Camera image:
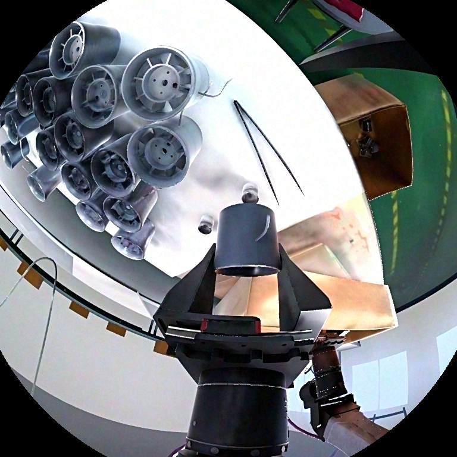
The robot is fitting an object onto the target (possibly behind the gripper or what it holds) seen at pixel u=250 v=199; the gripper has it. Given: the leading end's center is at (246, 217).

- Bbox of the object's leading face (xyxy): [218, 202, 275, 228]
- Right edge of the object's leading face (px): (274, 217)
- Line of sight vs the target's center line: 36.6°
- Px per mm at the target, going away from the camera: 0.8
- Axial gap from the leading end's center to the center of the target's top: 27.7 mm
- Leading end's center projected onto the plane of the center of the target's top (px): (248, 199)
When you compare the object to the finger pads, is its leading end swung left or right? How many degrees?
0.5° left
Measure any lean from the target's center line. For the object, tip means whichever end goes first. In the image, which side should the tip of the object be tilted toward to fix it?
Right
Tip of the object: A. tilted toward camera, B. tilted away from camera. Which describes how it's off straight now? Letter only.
A
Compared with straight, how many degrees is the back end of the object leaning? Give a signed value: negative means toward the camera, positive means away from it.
+20.9°
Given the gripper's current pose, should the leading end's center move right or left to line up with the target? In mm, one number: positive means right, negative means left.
1.8
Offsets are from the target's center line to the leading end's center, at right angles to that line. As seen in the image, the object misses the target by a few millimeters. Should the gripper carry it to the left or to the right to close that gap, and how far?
To the right, 1.8 mm
